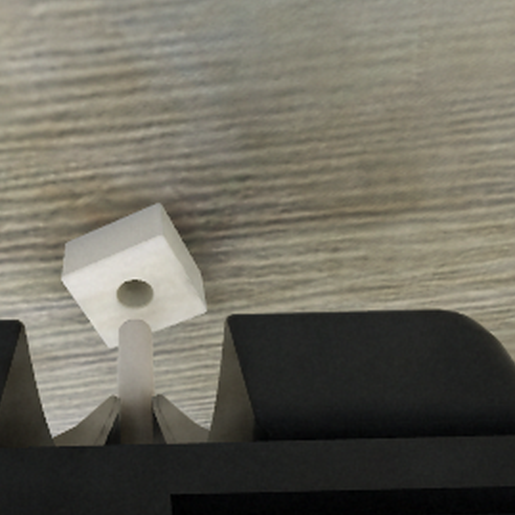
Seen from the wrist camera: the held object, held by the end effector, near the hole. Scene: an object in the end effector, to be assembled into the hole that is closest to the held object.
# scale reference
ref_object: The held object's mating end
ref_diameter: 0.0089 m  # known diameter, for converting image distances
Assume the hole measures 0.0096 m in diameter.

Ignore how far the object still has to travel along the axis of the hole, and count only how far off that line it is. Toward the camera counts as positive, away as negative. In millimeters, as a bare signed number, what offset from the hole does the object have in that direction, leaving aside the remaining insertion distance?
-7.5
